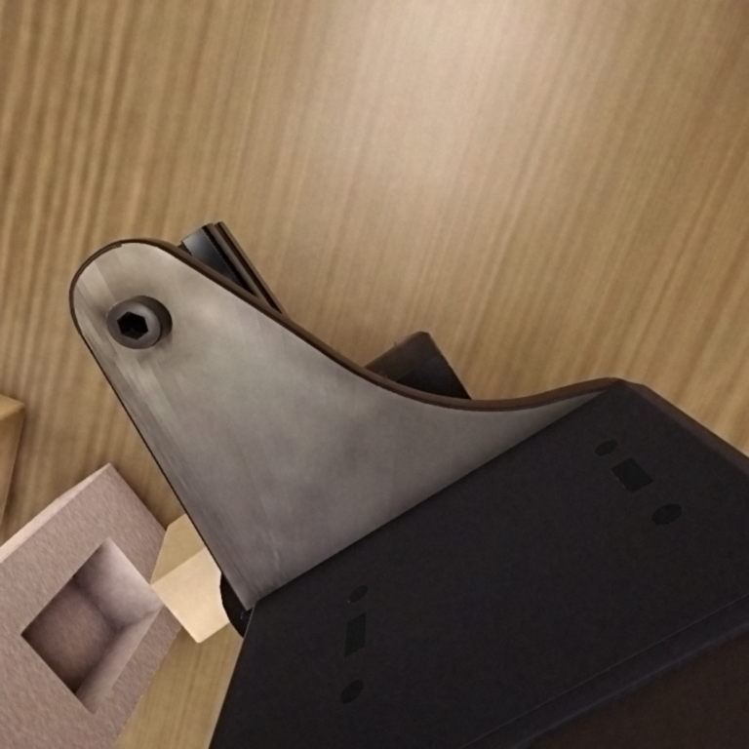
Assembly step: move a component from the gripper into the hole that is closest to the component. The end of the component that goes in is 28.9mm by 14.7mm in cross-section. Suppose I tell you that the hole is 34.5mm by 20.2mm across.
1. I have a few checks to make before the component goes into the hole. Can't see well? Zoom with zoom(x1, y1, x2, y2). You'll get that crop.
zoom(0, 369, 380, 749)
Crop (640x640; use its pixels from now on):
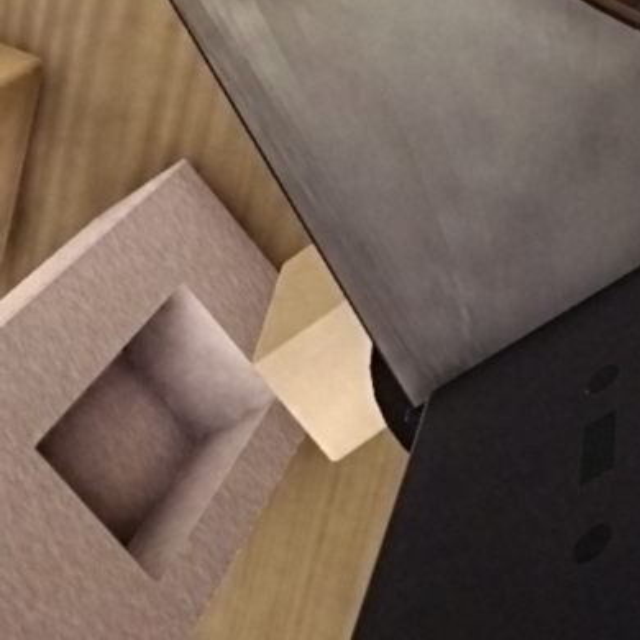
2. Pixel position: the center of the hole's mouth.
(171, 417)
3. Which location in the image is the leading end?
(305, 356)
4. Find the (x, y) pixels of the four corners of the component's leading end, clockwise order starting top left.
(282, 263), (350, 347), (332, 467), (248, 368)
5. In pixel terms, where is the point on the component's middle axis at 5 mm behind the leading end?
(340, 331)
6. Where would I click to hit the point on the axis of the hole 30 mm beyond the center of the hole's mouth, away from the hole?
(362, 301)
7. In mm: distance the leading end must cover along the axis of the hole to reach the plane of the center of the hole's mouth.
18 mm
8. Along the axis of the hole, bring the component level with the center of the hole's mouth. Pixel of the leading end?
(192, 424)
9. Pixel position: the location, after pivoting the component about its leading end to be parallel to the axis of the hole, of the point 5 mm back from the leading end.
(337, 337)
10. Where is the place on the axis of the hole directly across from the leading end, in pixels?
(285, 348)
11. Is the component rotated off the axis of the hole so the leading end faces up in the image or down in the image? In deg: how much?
3.7° down
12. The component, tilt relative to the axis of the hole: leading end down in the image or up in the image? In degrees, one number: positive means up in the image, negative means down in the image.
-3.7
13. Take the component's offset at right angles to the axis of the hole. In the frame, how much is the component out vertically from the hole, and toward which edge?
2 mm, toward the bottom edge
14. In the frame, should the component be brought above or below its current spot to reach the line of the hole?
Above
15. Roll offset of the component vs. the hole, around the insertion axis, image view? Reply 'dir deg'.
ccw 2.9
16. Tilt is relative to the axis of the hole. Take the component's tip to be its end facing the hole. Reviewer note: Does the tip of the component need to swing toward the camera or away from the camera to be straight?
The tip needs to swing 15.5° away from the camera.
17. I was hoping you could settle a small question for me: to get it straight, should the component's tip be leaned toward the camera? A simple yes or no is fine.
No
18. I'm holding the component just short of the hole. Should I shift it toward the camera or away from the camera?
I should shift it toward the camera.
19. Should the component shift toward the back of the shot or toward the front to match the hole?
Toward the front
